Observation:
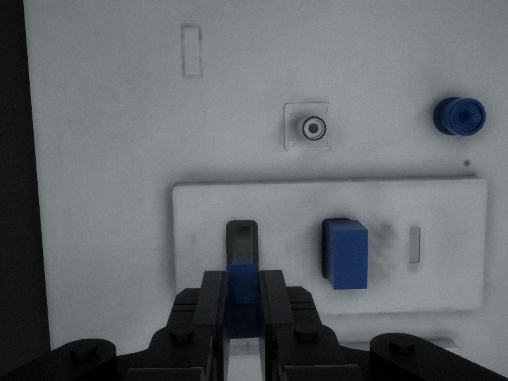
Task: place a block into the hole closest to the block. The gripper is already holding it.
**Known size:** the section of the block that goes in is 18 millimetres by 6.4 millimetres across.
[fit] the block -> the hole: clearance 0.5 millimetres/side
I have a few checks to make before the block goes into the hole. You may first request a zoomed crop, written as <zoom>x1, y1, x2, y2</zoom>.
<zoom>160, 180, 340, 360</zoom>
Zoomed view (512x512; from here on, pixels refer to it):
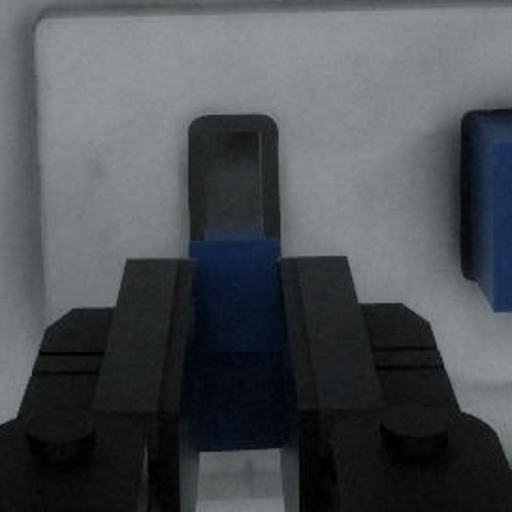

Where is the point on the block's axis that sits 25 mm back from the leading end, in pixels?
(239, 393)

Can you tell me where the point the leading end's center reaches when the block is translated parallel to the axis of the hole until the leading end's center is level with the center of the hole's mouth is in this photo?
(232, 223)

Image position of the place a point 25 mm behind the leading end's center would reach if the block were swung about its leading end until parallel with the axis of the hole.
(244, 390)

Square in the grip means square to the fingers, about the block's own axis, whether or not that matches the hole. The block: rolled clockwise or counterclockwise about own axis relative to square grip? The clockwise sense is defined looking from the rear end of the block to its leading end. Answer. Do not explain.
Counterclockwise

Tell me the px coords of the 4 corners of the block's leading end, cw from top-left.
(204, 226), (263, 223), (270, 380), (212, 383)

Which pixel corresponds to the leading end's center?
(237, 304)

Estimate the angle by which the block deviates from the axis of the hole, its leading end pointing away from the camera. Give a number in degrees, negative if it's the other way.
-1

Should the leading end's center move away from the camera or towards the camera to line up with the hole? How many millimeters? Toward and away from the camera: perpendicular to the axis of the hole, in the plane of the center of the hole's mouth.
Towards, 2.5 mm

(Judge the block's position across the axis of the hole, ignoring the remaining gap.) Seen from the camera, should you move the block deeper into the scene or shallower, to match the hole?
Shallower

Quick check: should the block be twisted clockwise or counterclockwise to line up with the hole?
clockwise

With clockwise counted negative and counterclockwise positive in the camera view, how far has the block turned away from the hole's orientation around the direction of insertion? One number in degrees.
+2°

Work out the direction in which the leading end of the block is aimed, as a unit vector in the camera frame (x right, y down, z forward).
[-0.02, -0.17, 0.99]

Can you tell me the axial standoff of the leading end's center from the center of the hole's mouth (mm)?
32.8 mm

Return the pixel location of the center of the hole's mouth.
(234, 204)

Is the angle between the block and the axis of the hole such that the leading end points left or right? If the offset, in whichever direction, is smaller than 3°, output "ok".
ok

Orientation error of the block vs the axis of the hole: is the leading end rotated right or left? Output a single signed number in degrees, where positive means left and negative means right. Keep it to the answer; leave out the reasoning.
-1

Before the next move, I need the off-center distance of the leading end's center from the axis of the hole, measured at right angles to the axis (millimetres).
2.5 mm
